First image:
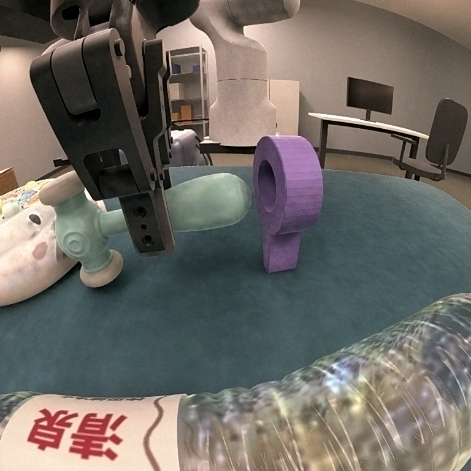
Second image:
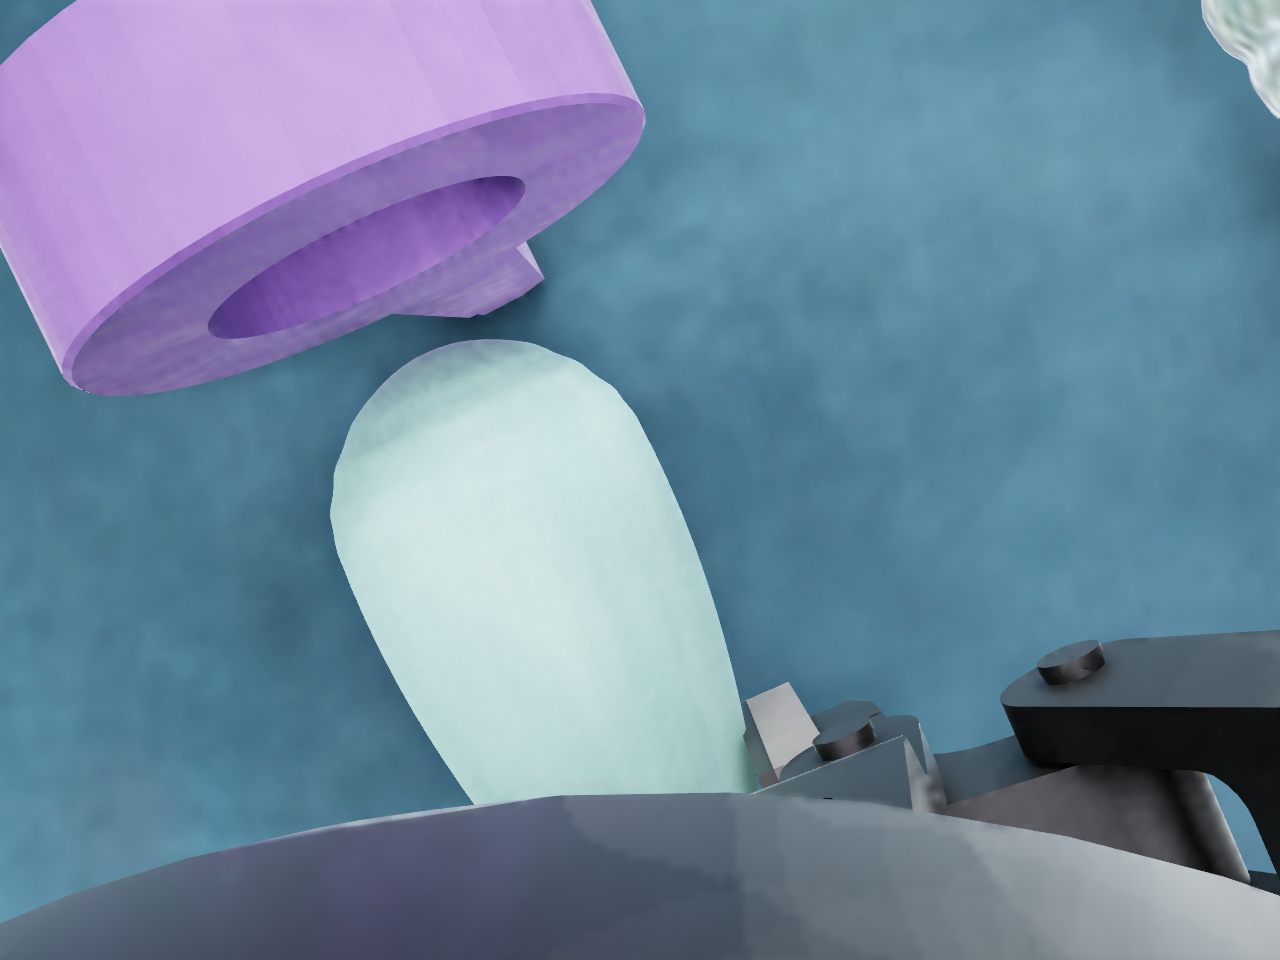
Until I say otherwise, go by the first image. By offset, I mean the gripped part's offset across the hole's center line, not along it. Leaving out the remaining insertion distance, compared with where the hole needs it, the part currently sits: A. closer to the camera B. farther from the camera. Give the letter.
B
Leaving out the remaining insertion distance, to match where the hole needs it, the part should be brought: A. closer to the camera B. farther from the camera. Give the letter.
A
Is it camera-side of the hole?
No.
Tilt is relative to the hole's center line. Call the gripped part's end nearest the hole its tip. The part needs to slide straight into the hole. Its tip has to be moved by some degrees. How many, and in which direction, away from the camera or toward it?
4 degrees, away from the camera.
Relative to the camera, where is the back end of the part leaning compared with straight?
Away from the camera
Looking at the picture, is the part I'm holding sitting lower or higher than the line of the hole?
lower
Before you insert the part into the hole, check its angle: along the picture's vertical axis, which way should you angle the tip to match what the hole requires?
Down
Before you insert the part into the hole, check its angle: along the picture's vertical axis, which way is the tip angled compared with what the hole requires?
Up
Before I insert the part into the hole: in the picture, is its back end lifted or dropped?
Dropped
